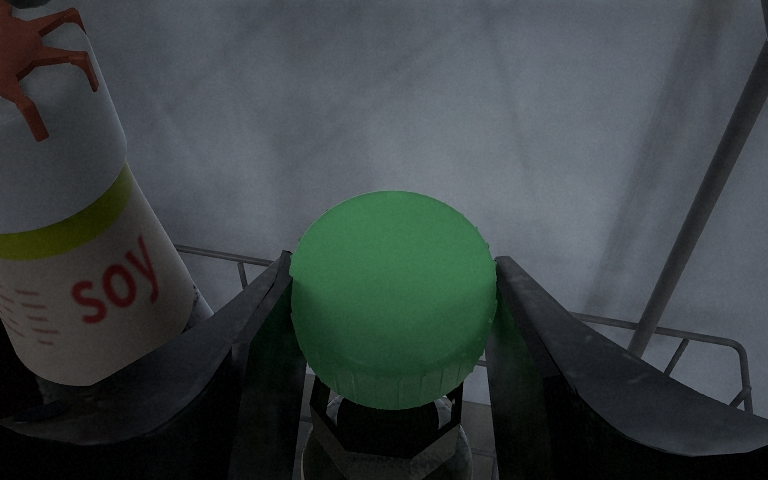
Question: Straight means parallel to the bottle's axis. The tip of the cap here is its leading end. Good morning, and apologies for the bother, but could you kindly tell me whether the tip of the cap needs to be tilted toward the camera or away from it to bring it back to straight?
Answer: Toward
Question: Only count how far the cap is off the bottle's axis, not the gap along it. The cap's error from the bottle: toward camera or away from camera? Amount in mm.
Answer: Away from camera, 8.1 mm.
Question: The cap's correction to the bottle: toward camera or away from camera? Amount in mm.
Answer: Toward camera, 8.1 mm.
